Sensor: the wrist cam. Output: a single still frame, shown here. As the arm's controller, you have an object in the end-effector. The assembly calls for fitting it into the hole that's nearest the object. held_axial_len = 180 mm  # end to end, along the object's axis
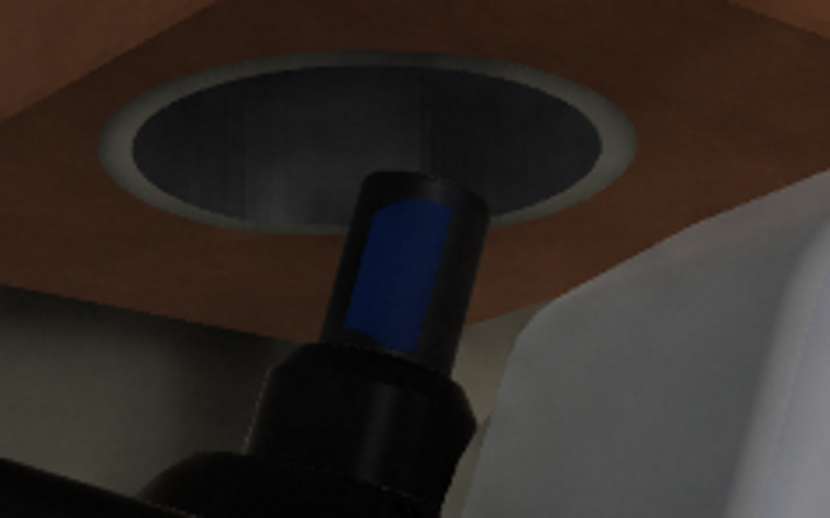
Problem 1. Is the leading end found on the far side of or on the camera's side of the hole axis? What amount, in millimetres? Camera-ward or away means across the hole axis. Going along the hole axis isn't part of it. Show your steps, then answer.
Leading end at [428, 193], hole at [365, 156]
Gap along the axis ≈ 3.0 mm
Pushed straight in, it lands at [427, 157]
Its miss has a component of 1.7 px away from the camera
Scale that way ≈ 4.39 px/mm
Offset = 1.7 / 4.39 = 0.4 mm
So: far side, 0.4 mm

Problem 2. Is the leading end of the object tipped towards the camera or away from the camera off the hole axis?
towards

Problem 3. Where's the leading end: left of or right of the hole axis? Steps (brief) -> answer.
Leading end at [428, 193], hole at [365, 156]
Gap along the axis ≈ 3.0 mm
Pushed straight in, it lands at [427, 157]
Its miss has a component of 61.6 px right
Scale that way ≈ 12.96 px/mm
Offset = 61.6 / 12.96 = 4.8 mm
So: right

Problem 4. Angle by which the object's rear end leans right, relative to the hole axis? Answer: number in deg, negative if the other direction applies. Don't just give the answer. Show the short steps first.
Leading end at [428, 193]
20 mm back along its center line: [361, 443]
If it were straight, that would be at [432, 450]
The difference has a component of 71.1 px left
At about 13.53 px/mm, that's 71.1 / 13.53 = 5.3 mm
Its rear end leans asin(5.3 / 20) = 15° that way, so its leading end points right
So: -15
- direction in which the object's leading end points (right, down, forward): [0.26, -0.92, 0.28]
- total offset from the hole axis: 4.8 mm
